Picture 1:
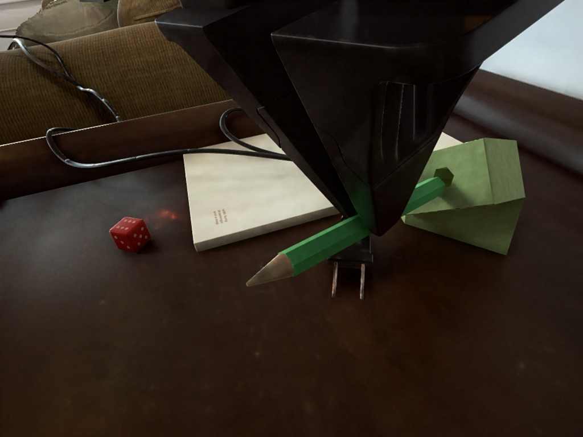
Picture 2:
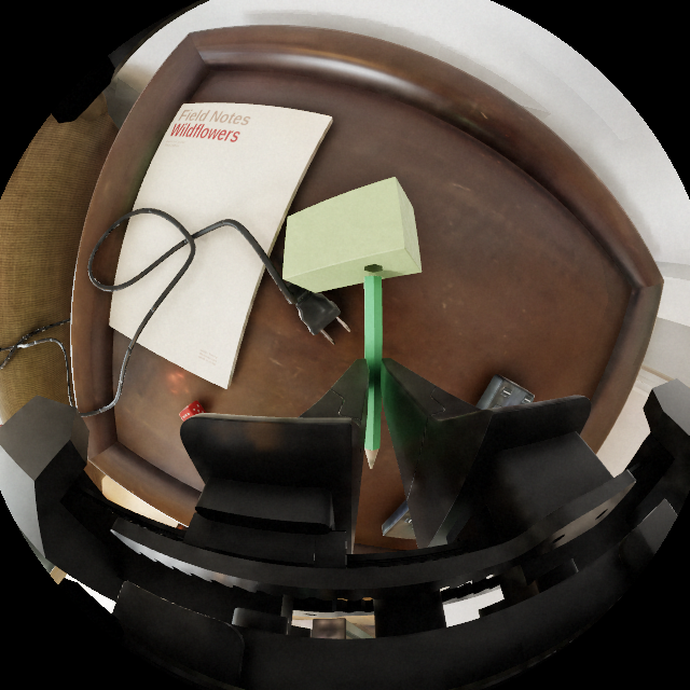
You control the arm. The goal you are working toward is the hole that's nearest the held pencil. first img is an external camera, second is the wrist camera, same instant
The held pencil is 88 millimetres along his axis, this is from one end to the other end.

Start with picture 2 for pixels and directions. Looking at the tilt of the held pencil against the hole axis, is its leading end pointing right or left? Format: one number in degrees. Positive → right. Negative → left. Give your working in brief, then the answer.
Leading end at (372, 276)
50 mm back along its center line: (373, 395)
If it were straight, that would be at (376, 401)
The difference has a component of 3.2 px left
At about 2.45 px/mm, that's 3.2 / 2.45 = 1.3 mm
Its tail end leans asin(1.3 / 50) = 1° that way, so its leading end points right
Final answer: +1
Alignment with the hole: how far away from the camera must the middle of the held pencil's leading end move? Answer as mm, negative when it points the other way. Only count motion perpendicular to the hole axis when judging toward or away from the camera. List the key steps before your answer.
Picture 2: leading end at (372, 276), hole at (373, 268)
Picture 1: leading end at (436, 185), hole at (443, 177)
Let g be the gap along the axis, d the offset away from picture 2's camera, and s the offset to the right in picture 2
s ≈ -0.6 mm
In picture 2 it looks 3.5 mm out along the axis: 0.91 g + 0.41 d = 3.5
In picture 1 it looks 2.9 mm across the axis (down is positive): 0.96 d + 0.29 s = 2.9
Solving: g = 2.4 mm, d = 3.2 mm
Final answer: -3.2
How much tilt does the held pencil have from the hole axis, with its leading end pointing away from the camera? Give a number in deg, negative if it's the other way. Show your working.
If it were straight, the held pencil would be seen about 68° from end-on
It's seen about 82° from end-on
Its tail end leans 82 - 68 = 14° away from the camera, so its leading end points toward the camera
Final answer: -14
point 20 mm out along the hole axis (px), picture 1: (416, 179)
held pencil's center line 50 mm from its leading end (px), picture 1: (349, 231)
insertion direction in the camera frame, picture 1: [0.74, -0.11, 0.66]
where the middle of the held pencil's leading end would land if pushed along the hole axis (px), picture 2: (372, 271)
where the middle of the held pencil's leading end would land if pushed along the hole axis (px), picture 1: (439, 185)
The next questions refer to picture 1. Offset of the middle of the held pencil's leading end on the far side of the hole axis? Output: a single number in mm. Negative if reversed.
+1.6
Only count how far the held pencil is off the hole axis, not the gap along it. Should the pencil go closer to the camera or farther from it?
Closer
